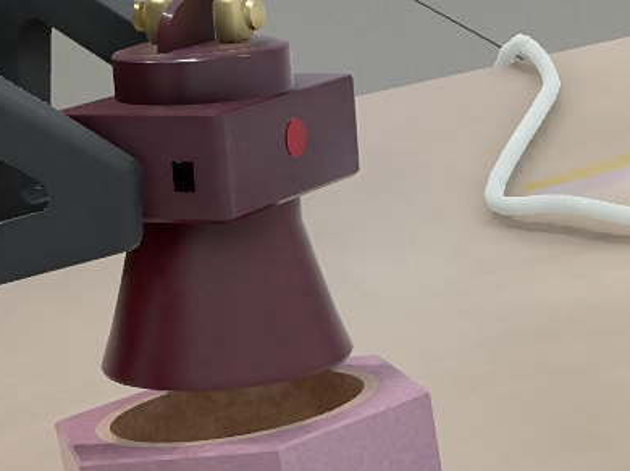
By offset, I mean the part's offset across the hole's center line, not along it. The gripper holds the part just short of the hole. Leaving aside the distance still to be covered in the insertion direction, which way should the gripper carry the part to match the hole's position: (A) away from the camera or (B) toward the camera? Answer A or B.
B

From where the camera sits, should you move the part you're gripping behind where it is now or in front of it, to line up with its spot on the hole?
In front

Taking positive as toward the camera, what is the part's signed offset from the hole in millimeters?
-3.8 mm

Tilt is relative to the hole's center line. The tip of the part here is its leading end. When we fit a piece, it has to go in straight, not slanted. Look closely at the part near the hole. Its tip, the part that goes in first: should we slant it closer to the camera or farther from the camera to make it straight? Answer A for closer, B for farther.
A

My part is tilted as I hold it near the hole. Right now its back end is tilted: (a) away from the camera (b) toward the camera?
b

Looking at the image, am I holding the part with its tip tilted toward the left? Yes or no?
Yes
